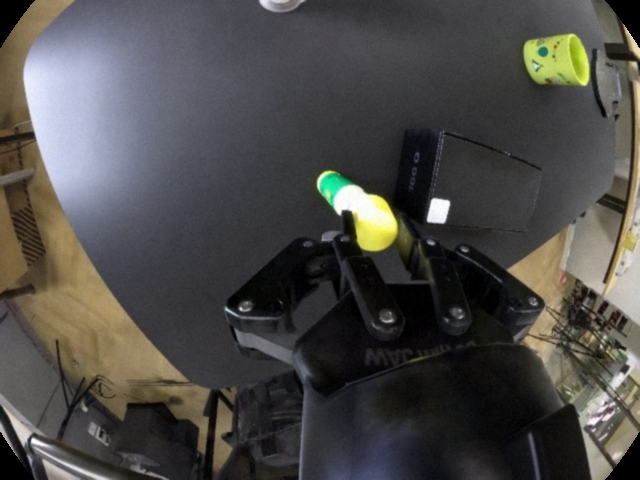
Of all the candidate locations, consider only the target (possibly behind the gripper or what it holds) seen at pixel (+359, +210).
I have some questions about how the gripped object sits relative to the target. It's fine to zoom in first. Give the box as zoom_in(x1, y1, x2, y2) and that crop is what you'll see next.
zoom_in(320, 170, 420, 270)
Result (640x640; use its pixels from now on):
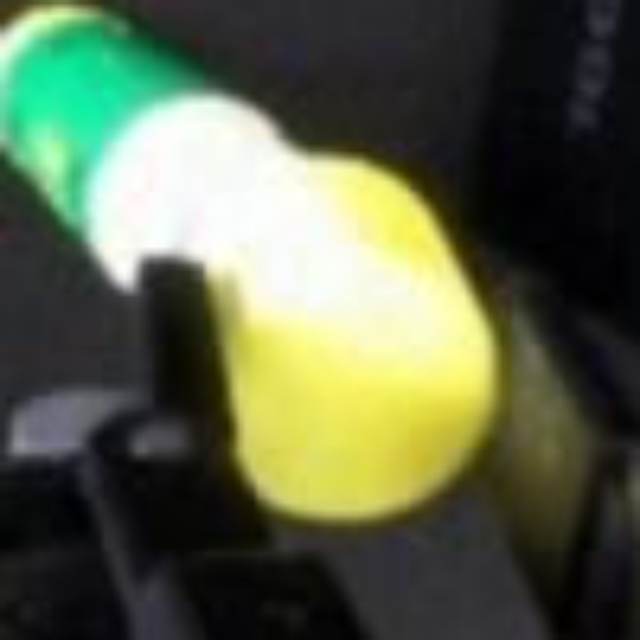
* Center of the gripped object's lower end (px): [317, 281]
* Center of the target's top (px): [255, 258]
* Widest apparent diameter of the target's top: 205 px
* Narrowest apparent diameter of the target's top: 186 px
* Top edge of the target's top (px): [260, 156]
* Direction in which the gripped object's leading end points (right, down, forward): [0.03, -0.49, 0.87]
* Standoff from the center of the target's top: 8 mm
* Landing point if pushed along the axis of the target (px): [293, 261]
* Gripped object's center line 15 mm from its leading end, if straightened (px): [365, 323]

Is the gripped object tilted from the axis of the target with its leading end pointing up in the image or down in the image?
Up

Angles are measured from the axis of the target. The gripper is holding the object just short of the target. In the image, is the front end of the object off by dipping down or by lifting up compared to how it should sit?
up

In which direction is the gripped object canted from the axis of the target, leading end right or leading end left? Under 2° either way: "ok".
Right

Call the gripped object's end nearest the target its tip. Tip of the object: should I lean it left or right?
Left.
